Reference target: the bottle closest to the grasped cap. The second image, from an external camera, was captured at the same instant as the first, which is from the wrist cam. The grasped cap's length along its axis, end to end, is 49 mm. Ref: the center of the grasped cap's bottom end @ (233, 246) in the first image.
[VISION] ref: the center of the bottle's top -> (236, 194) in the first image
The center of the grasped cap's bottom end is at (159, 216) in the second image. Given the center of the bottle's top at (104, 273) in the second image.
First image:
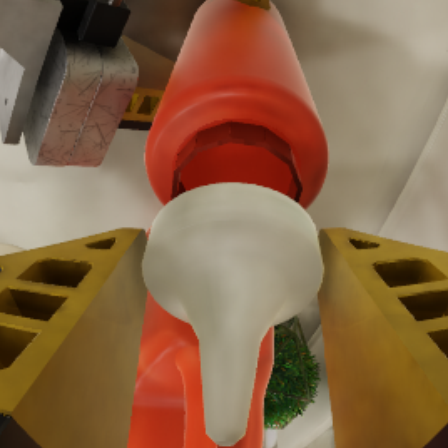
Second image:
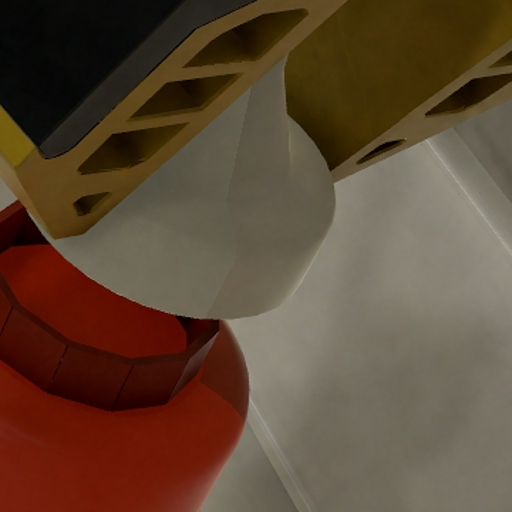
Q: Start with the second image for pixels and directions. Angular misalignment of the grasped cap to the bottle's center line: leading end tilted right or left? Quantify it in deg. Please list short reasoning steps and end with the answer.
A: Leading end at (159, 216)
10 mm back along its center line: (187, 158)
If it were straight, that would be at (188, 158)
The difference has a component of 1.5 px left
At about 7.85 px/mm, that's 1.5 / 7.85 = 0.2 mm
Its tail end leans asin(0.2 / 10) = 1° that way, so its leading end points right
=> right, 1°
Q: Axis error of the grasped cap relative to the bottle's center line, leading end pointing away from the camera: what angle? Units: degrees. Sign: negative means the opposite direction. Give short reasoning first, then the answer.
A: If it were straight, the grasped cap would be seen about 56° from end-on
It's seen about 55° from end-on
Its tail end leans 56 - 55 = 1° closer to the camera, so its leading end points farther from the camera
=> +1
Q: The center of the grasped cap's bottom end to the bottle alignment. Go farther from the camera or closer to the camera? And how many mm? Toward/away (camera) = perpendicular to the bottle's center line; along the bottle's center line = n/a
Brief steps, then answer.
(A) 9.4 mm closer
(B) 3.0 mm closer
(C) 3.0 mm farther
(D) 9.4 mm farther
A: The second image: leading end at (159, 216), bottle at (104, 273)
The first image: leading end at (233, 246), bottle at (236, 194)
Let g be the gap along the axis, d the offset away from the second image's camera, and s the offset to the right in the second image
s ≈ 3.3 mm
In the second image it looks 9.9 mm out along the axis: 0.8 g + 0.59 d = 9.9
In the first image it looks 12.5 mm out along the axis: 0.62 g - 0.46 d + 0.64 s = 12.5
Solving: g = 14.6 mm, d = -3.0 mm
=> C
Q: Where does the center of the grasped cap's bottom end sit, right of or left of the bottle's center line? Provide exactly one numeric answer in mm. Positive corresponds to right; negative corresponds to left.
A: +3.3
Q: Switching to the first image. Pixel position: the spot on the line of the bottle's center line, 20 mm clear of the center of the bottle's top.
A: (236, 249)
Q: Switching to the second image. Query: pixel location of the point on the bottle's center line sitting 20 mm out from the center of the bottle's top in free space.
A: (158, 162)
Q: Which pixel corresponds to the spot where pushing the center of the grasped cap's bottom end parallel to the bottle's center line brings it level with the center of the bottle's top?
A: (120, 296)
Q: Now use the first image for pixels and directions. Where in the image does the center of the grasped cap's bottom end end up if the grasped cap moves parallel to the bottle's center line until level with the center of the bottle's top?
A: (234, 207)
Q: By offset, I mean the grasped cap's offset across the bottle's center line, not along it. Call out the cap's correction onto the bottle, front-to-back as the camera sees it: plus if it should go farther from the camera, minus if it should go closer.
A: -4.5 mm
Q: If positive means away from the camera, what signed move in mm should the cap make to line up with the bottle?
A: -4.5 mm
